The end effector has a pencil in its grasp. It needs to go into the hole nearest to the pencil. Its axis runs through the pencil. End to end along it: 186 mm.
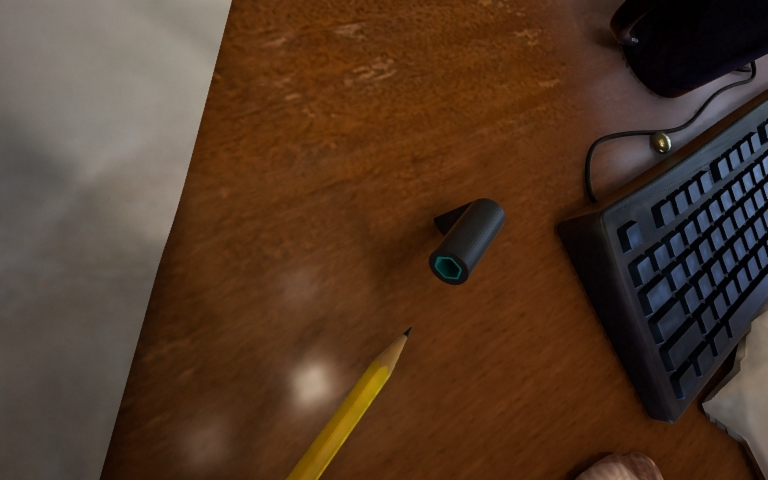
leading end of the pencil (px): (411, 327)
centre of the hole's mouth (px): (447, 268)
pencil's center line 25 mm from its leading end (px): (370, 384)
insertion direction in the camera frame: [0.53, -0.55, 0.64]
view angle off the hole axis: 47°
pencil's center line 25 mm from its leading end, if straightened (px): (373, 380)
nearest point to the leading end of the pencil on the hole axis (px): (411, 317)
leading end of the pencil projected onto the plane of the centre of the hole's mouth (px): (447, 277)

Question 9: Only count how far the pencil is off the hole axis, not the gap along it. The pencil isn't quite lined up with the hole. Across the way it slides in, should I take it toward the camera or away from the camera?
toward

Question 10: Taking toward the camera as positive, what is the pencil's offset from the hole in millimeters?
-4.8 mm

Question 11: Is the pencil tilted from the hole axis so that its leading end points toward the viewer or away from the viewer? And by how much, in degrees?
10° toward

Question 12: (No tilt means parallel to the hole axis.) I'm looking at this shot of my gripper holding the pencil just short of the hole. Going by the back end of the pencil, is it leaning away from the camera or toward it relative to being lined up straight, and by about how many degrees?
Away from the camera, 10°

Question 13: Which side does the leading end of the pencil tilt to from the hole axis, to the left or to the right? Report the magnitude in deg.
0°
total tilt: 10°
